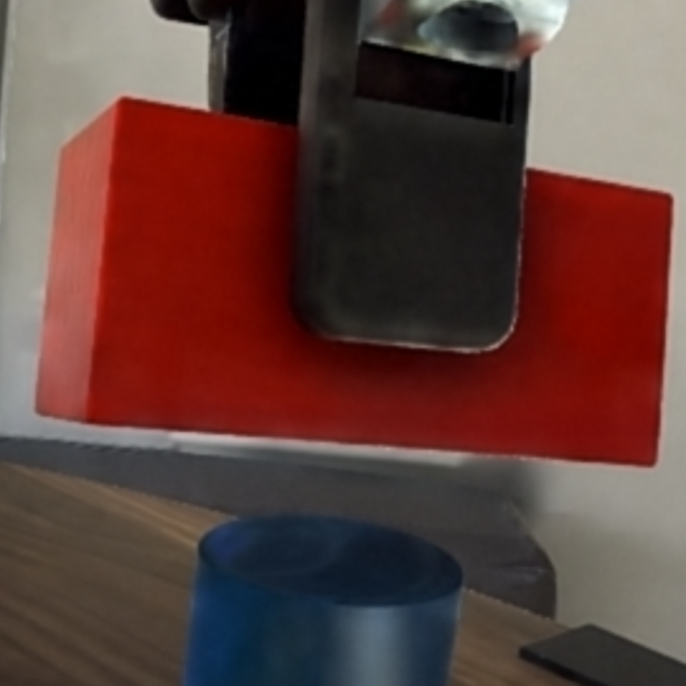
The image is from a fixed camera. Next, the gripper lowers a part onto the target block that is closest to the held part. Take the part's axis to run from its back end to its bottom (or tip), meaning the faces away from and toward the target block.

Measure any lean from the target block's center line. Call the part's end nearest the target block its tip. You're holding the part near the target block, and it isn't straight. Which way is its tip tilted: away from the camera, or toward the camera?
toward
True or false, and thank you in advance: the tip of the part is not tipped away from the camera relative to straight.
True
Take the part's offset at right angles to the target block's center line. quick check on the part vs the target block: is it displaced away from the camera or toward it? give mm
toward the camera, 3.8 mm
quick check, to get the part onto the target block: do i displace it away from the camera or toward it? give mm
away from the camera, 3.8 mm
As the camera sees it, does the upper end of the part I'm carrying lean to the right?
No
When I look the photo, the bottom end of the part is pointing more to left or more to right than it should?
right
